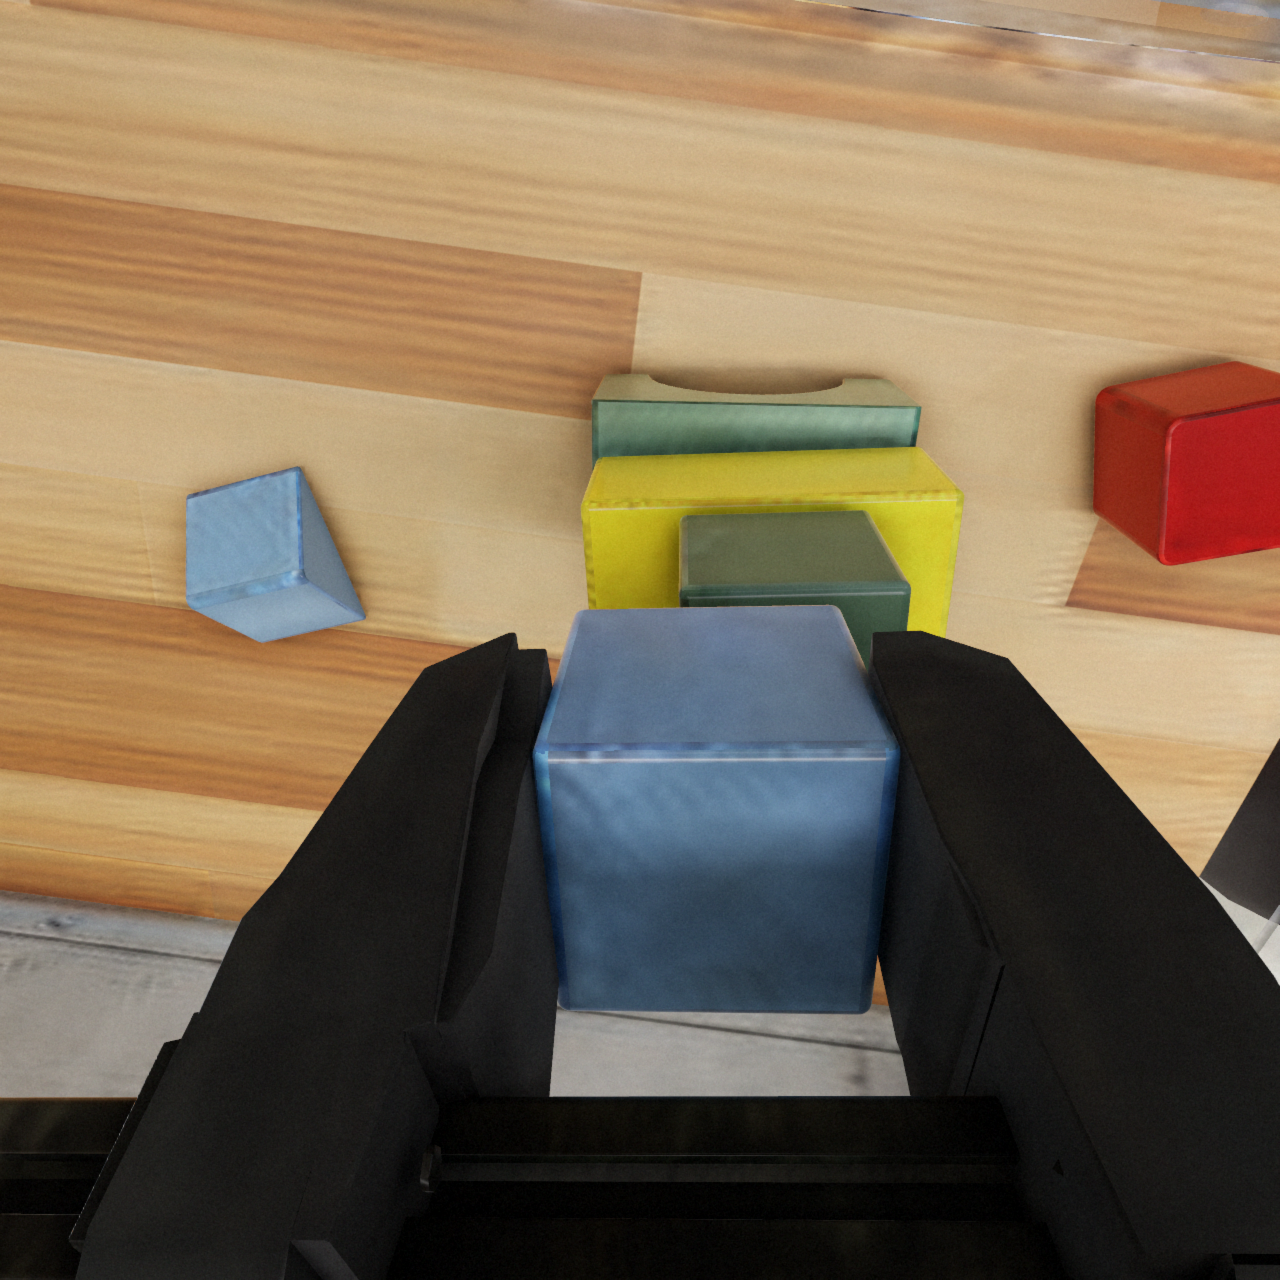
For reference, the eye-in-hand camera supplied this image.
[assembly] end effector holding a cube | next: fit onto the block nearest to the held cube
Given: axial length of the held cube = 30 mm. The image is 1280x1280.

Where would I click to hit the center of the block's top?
[791, 688]
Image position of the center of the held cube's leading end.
[705, 717]
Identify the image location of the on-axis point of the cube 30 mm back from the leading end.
[715, 894]
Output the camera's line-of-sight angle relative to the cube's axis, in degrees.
30°
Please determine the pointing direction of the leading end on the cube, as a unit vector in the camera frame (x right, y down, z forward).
[0.04, -0.41, 0.91]
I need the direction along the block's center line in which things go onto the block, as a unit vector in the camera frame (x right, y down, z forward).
[0.05, -0.46, 0.89]
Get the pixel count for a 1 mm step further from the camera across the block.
6.5
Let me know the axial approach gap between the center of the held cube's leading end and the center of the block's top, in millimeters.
14 mm
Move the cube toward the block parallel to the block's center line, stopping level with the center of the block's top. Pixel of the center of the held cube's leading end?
[703, 660]
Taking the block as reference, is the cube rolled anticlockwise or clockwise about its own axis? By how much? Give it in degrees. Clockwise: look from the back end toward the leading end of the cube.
Clockwise, 1°
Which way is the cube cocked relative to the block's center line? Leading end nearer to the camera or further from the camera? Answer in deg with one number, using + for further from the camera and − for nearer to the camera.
3
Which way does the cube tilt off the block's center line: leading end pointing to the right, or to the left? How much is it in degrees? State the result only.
Left, 1°
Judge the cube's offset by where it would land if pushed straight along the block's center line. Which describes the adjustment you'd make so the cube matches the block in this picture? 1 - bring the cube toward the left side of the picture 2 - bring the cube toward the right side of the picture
2
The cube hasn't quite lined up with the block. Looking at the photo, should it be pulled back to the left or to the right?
It should be pulled back to the right.
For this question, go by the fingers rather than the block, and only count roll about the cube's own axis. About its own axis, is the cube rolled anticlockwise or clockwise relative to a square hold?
Clockwise
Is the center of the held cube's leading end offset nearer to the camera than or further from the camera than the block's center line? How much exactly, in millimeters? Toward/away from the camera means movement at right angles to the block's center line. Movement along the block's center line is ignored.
Nearer, 6 mm
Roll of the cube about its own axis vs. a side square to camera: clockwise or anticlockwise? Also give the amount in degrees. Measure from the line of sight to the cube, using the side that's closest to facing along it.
Clockwise, 3°
